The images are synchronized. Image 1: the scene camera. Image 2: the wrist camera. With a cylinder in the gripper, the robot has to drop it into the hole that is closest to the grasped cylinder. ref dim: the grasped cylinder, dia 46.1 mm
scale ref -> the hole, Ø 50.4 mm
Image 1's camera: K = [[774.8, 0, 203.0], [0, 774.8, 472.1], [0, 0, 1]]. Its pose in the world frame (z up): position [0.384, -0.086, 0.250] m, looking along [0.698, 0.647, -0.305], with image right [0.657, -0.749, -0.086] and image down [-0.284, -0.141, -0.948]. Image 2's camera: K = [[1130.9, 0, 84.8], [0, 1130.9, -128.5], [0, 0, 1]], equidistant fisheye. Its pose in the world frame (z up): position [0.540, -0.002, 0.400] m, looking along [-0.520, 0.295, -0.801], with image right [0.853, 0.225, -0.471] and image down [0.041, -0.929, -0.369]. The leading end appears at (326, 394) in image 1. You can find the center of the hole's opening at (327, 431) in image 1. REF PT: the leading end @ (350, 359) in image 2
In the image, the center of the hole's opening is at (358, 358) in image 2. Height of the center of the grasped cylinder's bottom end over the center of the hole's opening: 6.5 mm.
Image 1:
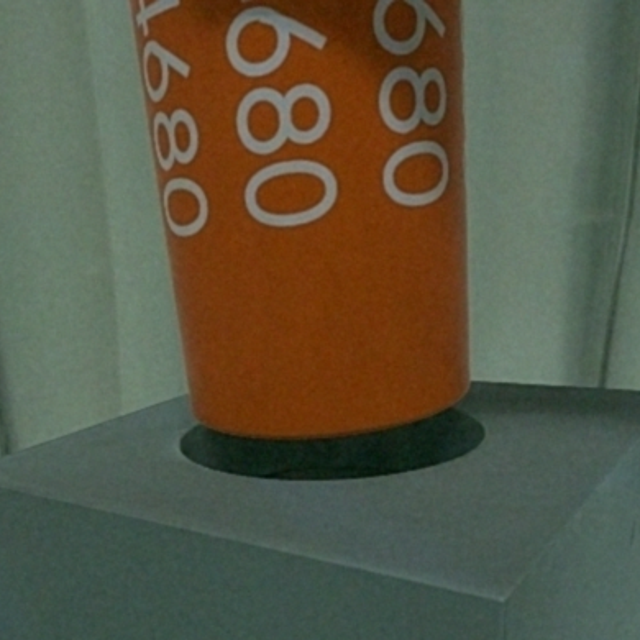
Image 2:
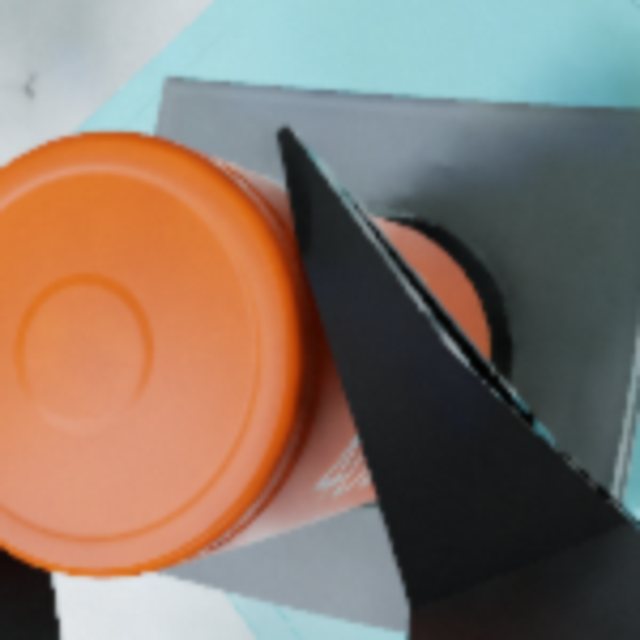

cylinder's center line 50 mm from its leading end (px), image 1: (298, 66)
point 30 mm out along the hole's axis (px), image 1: (320, 250)
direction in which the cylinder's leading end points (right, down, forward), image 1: [0.14, 0.93, 0.35]
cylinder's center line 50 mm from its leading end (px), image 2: (213, 358)
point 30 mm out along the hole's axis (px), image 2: (304, 363)
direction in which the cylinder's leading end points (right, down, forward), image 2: [0.53, 0.38, 0.76]
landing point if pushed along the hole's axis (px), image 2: (360, 358)
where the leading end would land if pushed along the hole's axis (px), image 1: (327, 431)
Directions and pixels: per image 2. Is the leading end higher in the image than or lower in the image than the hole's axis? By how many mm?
0 mm
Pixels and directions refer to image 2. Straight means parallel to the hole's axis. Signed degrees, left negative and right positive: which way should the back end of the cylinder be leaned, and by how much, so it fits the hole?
+4°
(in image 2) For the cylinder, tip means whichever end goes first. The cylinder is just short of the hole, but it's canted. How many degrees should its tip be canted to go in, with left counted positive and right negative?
+4°
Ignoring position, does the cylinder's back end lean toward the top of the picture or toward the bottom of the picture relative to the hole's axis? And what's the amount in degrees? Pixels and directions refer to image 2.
up, 1 deg
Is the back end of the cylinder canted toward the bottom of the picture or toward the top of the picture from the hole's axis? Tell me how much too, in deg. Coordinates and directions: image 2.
up, 1 deg
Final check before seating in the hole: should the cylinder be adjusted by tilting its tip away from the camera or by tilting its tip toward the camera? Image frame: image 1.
It should be adjusted by tilting its tip 3° toward the camera.
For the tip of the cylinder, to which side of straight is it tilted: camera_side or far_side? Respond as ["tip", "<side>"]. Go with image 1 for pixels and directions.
["tip", "far_side"]
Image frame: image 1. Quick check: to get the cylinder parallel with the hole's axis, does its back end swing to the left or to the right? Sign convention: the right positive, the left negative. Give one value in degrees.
+3
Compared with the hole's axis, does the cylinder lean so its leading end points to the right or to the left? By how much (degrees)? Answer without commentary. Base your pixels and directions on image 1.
right, 3 deg
